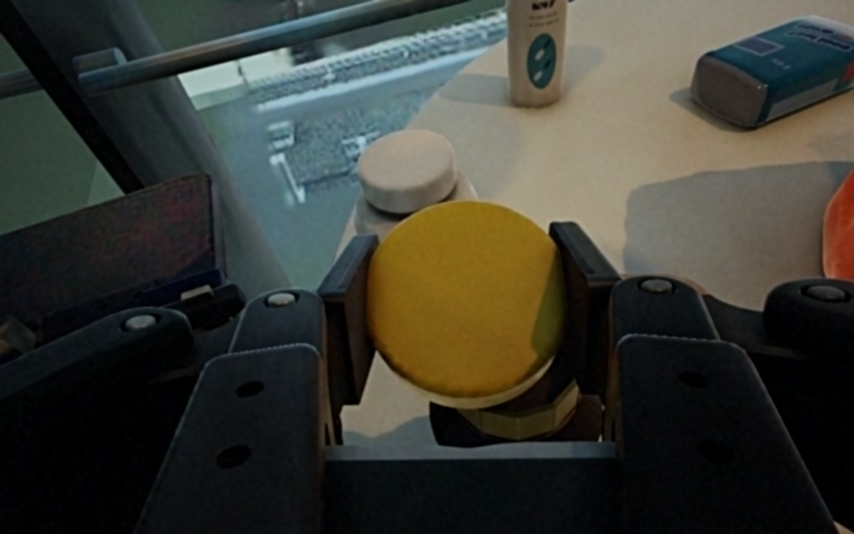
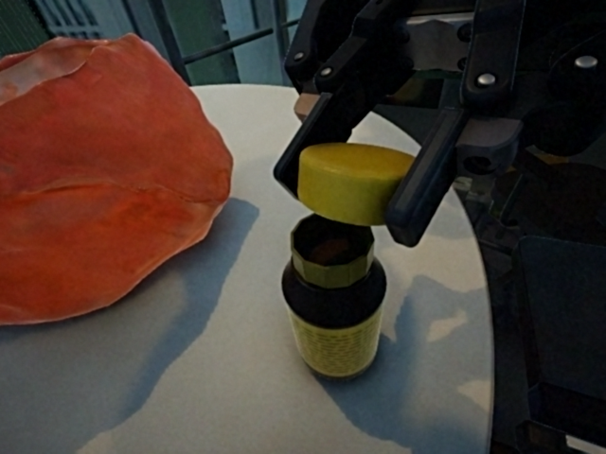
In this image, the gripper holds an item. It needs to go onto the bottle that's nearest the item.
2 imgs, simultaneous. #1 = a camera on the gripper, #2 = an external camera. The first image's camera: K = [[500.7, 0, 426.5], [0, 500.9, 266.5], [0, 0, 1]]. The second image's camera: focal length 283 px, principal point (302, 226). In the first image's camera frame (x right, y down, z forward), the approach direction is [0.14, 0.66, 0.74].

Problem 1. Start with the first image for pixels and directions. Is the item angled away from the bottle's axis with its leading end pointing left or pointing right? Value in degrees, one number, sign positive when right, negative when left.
-3
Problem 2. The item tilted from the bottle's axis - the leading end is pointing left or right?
Left
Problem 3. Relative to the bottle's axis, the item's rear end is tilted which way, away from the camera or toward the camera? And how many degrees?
Toward, 17°
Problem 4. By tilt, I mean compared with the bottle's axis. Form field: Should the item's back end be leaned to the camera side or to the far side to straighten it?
The back end should be leaned 17° to the far side.
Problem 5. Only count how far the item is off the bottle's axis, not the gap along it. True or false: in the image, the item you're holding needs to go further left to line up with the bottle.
False
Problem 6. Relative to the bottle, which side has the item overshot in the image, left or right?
Left
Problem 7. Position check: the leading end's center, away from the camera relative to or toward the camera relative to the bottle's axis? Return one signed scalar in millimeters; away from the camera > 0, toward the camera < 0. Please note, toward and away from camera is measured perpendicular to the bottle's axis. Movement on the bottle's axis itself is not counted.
-3.0
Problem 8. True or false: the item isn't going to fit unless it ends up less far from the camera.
False
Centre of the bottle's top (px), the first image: (511, 351)
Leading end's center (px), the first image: (466, 314)
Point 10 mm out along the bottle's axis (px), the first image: (510, 329)
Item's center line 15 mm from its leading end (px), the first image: (465, 290)
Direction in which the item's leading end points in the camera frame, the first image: [0.09, 0.41, 0.91]
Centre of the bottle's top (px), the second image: (330, 235)
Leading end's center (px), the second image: (355, 200)
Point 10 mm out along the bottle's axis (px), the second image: (329, 218)
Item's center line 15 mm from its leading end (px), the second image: (361, 159)
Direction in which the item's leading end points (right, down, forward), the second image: [-0.06, 0.88, 0.48]
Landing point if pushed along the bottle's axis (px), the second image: (354, 241)
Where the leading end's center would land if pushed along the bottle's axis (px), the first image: (474, 364)
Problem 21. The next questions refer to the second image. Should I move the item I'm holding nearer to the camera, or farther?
I should move it farther.
